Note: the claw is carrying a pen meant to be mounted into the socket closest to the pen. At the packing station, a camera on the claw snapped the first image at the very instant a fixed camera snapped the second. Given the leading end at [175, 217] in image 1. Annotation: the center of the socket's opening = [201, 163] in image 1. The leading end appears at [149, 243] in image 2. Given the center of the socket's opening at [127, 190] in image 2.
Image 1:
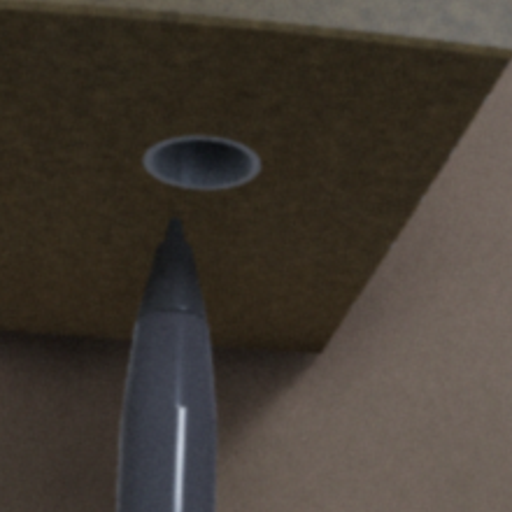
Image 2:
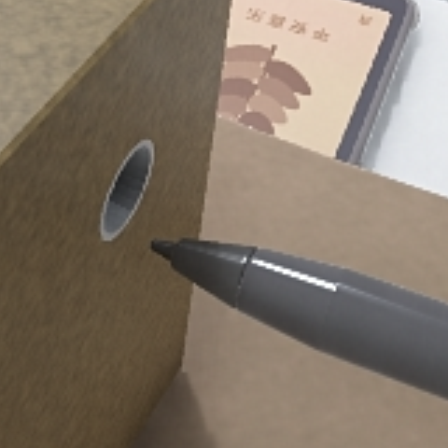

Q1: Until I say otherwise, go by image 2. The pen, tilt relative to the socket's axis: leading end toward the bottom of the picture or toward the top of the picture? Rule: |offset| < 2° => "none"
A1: Down

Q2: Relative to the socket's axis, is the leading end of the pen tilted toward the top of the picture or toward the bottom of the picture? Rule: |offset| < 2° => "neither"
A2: Down

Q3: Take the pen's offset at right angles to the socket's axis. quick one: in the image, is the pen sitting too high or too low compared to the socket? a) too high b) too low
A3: b

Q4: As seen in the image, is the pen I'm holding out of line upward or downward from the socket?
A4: downward

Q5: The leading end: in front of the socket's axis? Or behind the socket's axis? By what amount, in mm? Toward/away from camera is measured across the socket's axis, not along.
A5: 1.8 mm behind

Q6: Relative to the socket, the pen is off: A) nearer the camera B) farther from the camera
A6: B

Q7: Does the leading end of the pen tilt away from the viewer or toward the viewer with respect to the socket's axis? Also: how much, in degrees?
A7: 2° away
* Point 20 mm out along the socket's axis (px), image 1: [193, 352]
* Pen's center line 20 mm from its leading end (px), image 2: [317, 304]
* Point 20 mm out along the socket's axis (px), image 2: [292, 259]
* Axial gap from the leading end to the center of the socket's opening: 4.3 mm
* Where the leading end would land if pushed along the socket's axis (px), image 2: [115, 228]
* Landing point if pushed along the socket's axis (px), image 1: [177, 179]

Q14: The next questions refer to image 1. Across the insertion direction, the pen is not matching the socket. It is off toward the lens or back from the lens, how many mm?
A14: Back from the lens, 4.0 mm.

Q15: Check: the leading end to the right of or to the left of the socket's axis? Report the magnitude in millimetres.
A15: 2.5 mm left
